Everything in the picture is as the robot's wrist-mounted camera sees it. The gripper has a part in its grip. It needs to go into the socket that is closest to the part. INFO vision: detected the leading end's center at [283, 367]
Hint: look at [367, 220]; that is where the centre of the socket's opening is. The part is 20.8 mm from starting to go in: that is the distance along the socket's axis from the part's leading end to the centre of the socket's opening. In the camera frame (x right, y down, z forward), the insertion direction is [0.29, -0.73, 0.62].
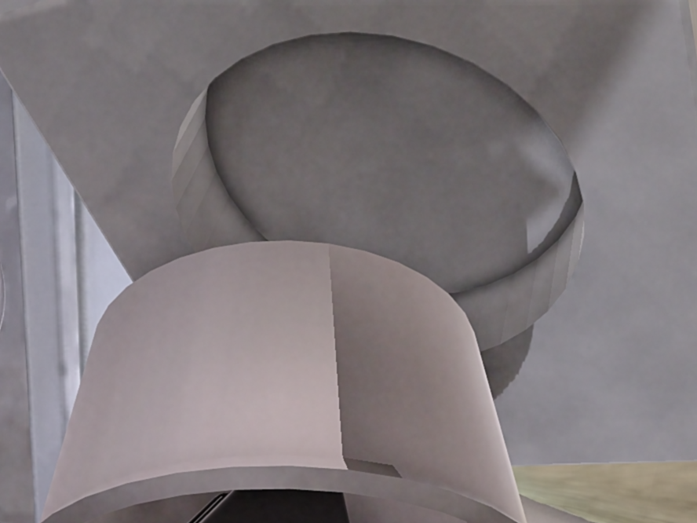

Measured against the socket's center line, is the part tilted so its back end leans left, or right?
Right
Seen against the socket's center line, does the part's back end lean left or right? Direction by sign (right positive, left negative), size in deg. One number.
16
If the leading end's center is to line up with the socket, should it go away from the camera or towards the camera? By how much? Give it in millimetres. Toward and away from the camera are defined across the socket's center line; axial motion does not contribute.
13.7 mm towards
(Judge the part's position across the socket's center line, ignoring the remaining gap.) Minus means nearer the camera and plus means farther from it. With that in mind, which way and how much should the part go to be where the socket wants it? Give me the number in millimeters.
-13.7 mm
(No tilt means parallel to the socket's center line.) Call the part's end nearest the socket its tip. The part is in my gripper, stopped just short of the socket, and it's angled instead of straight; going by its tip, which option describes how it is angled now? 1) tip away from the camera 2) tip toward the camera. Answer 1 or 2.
2
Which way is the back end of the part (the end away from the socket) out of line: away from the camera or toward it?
Away from the camera
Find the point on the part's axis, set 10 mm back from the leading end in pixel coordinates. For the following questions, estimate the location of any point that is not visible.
[282, 425]
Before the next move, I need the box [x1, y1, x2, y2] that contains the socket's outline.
[172, 33, 583, 363]
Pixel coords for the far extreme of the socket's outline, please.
[320, 348]
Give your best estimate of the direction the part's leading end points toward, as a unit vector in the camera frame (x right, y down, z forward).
[0.03, -0.83, 0.56]
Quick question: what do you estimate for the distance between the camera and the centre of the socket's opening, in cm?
15.9 cm
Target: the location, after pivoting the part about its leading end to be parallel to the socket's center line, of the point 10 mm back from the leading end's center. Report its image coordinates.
[264, 419]
